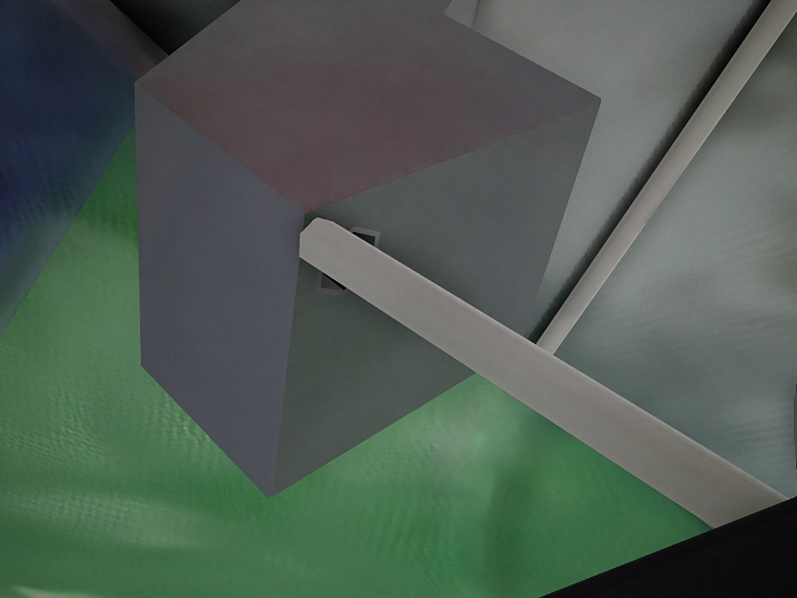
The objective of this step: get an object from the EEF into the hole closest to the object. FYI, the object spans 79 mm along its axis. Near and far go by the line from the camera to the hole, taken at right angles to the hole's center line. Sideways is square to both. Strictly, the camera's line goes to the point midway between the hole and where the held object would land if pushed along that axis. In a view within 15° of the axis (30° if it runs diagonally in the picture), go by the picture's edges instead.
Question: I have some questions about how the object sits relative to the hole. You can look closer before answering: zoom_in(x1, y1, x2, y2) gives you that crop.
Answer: zoom_in(260, 30, 720, 490)
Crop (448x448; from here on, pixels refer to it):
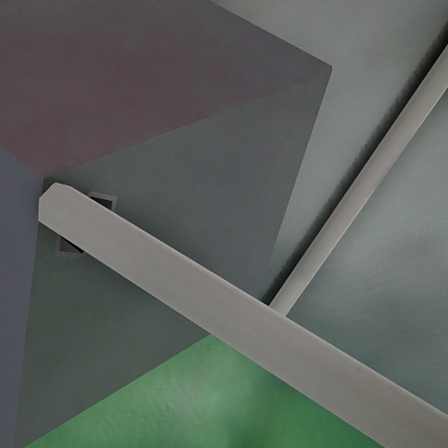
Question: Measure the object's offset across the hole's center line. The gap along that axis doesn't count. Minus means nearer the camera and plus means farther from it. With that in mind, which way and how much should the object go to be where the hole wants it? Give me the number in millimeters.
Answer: +9.0 mm
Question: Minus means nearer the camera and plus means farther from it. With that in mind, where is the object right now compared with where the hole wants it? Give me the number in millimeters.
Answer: -9.0 mm
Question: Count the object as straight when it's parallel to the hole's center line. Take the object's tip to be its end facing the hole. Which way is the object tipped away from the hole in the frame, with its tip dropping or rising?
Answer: dropping
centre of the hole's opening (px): (86, 225)
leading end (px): (51, 201)
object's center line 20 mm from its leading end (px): (231, 315)
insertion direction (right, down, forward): [-0.69, -0.54, 0.49]
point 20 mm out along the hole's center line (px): (241, 346)
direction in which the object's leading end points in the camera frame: [-0.72, -0.46, 0.51]
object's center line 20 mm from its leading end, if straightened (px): (221, 334)
